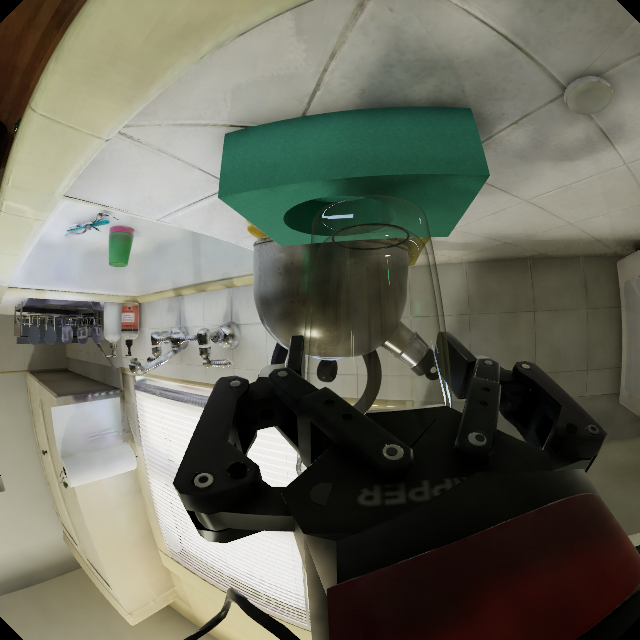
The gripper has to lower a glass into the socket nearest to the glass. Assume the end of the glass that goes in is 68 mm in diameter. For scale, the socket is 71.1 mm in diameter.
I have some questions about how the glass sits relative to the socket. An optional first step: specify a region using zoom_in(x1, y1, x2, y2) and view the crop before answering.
zoom_in(140, 100, 530, 490)
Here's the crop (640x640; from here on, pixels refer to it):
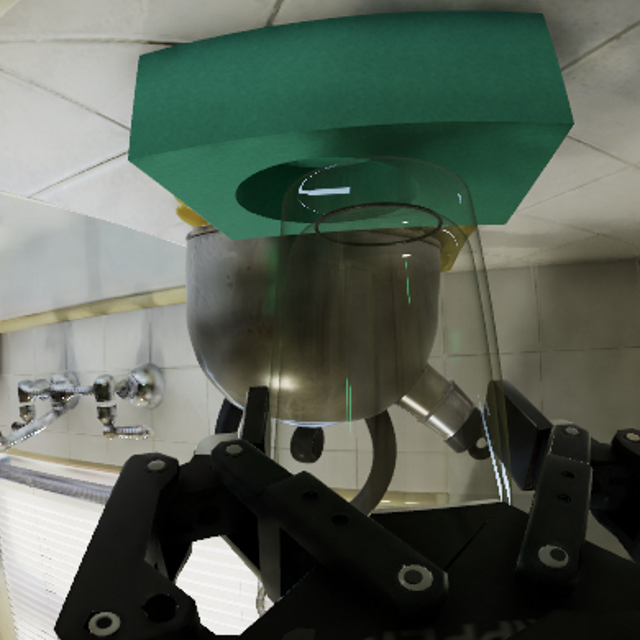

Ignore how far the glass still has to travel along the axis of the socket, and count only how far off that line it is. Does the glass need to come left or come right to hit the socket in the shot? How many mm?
Left, 17.7 mm

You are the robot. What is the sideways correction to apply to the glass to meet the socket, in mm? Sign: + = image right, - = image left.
-17.7 mm

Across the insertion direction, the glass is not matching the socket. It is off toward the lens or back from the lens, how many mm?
Toward the lens, 21.5 mm.

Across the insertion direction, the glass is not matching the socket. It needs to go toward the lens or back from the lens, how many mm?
Back from the lens, 21.5 mm.

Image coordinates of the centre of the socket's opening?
(327, 195)

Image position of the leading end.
(375, 192)

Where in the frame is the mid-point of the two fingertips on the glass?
(376, 398)

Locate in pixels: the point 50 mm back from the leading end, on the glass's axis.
(384, 338)

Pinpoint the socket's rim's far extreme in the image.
(332, 223)

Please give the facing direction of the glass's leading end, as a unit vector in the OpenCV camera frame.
[-0.02, -1.00, 0.06]

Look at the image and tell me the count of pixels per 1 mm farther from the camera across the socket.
0.9

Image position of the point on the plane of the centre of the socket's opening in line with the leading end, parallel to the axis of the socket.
(374, 172)

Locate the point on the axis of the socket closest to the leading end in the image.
(328, 214)
